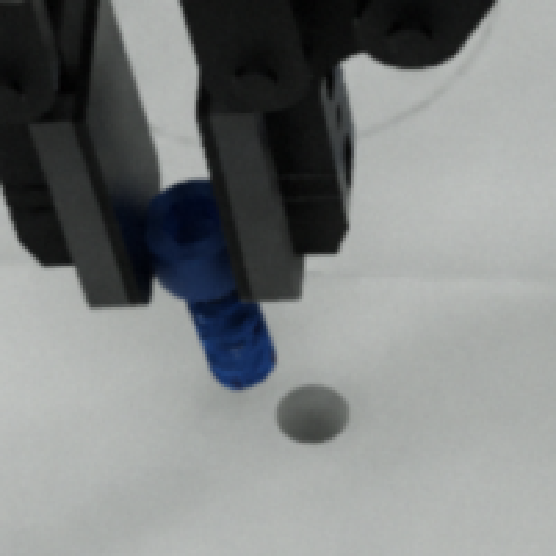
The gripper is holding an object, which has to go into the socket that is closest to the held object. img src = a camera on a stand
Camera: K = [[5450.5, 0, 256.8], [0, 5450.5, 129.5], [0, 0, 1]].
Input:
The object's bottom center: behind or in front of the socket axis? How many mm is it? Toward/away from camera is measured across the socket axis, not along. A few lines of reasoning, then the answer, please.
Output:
Bottom at x=243, y=363, socket at x=312, y=413
Gap along the axis ≈ 12.9 mm
Pushed straight in, it lands at x=248, y=428
Its miss has a component of 10.3 px toward the viewer
Scale that way ≈ 6.45 px/mm
Offset = 10.3 / 6.45 = 1.6 mm
=> in front, 1.6 mm

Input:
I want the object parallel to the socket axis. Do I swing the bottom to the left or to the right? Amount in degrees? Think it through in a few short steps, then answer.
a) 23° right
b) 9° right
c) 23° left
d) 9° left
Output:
Bottom at x=243, y=363
20 mm back along its center line: x=207, y=260
If it were straight, that would be at x=235, y=258
The difference has a component of 28.0 px to the left
At about 8.47 px/mm, that's 28.0 / 8.47 = 3.3 mm
Its rear end leans asin(3.3 / 20) = 9° that way, so its bottom points to the right
=> d
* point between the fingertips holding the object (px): x=191, y=206
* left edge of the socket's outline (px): x=276, y=416
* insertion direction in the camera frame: [0.05, 0.65, 0.76]
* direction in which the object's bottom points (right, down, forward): [0.21, 0.64, 0.74]
